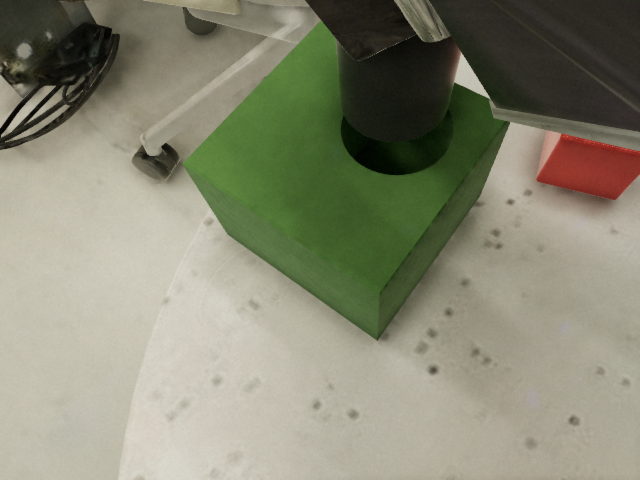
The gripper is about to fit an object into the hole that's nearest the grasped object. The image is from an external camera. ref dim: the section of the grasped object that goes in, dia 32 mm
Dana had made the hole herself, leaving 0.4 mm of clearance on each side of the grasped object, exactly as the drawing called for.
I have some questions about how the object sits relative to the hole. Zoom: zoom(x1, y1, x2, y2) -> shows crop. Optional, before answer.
zoom(280, 50, 490, 260)
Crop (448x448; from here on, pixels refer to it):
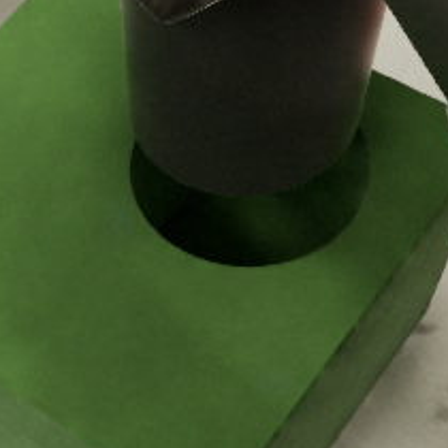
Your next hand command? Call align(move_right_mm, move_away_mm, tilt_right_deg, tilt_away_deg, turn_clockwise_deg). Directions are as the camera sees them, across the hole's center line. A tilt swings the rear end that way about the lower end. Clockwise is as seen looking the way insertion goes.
align(1.3, -7.3, -1, -2, 0)
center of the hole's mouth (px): (248, 164)
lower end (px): (242, 108)
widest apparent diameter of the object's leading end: 230 px
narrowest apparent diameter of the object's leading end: 176 px
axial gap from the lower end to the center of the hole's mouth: 3 mm
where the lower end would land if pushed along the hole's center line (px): (241, 122)
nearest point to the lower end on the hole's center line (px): (249, 151)
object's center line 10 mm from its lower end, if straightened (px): (246, 56)
